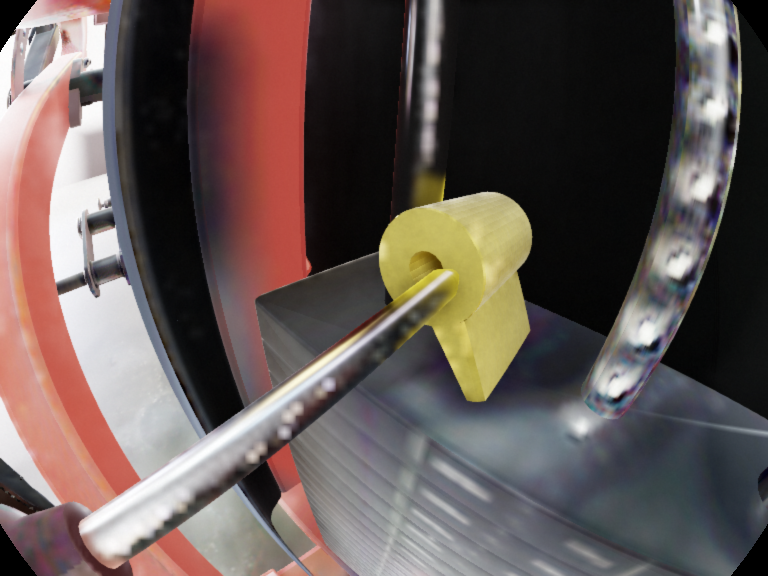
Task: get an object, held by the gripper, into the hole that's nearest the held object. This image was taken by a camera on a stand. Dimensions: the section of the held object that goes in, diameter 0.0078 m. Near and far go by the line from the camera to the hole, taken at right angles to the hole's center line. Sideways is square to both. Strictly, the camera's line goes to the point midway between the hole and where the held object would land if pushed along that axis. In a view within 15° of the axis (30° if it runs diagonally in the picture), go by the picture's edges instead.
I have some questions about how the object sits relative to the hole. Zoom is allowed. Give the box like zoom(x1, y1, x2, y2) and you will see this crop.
zoom(370, 180, 550, 360)
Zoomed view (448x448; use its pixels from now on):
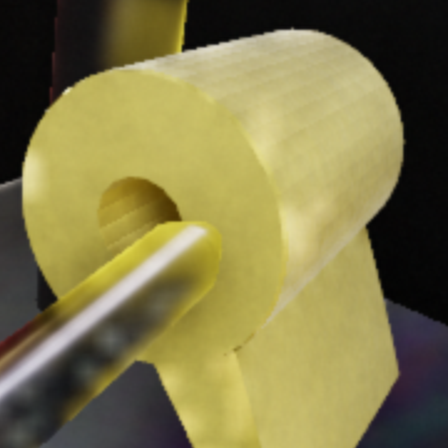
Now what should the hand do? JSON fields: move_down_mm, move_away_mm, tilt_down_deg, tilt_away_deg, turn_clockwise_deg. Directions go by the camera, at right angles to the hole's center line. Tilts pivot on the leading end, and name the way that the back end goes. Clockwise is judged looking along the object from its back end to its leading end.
{"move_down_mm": -4.7, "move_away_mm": 7.2, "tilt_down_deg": -4, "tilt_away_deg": -3, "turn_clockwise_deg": 0}
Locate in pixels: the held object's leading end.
(205, 239)
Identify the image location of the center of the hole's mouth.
(139, 226)
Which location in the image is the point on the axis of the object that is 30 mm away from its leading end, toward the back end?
(14, 398)
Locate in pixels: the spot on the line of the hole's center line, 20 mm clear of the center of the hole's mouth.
(18, 293)
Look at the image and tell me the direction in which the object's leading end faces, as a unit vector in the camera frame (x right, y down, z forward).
[0.62, -0.42, 0.66]
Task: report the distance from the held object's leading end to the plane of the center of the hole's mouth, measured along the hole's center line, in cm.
0.12 cm
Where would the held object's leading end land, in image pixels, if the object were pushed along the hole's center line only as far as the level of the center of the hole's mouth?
(210, 236)
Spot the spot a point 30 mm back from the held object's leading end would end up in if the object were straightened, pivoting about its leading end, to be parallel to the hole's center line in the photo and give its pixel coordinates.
(8, 368)
